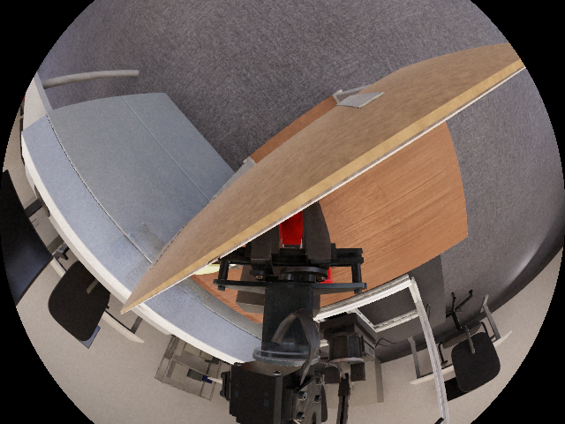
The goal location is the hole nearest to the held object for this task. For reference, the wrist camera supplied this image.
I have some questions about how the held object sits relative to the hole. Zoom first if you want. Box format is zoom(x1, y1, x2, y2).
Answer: zoom(240, 200, 340, 300)
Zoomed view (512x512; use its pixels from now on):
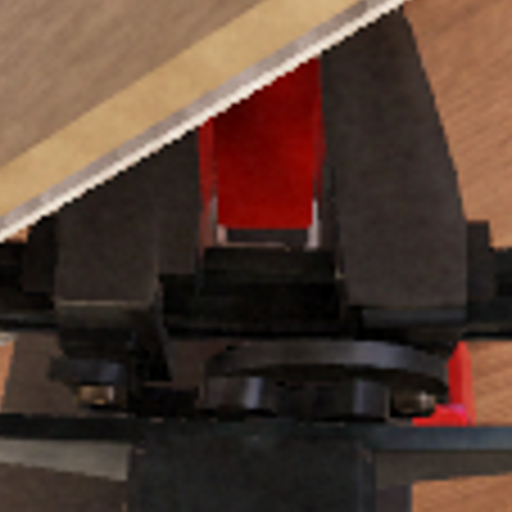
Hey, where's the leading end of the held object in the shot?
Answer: [265, 210]
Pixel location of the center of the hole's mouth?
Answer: [264, 223]
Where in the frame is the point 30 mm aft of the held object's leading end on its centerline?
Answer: [263, 99]
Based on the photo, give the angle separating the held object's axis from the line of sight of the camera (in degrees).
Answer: 36°
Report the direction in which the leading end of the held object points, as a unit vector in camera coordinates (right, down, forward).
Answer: [0.05, 0.70, 0.71]
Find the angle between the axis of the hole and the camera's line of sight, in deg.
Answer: 32°
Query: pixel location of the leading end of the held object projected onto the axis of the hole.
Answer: [264, 191]
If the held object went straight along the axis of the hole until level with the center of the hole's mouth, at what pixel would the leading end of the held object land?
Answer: [265, 241]
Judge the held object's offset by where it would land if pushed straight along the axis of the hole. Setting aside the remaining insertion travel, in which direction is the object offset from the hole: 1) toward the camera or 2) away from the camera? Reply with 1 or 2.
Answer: 1
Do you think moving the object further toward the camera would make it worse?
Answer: Yes
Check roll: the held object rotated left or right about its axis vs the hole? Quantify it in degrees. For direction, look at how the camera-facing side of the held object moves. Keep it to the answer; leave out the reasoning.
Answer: right, 3°
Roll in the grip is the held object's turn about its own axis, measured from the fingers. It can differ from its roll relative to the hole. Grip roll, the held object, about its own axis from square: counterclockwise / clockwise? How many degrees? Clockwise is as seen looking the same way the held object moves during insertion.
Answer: 0°
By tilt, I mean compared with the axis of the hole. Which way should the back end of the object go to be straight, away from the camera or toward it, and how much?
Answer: Toward the camera, 3 degrees.
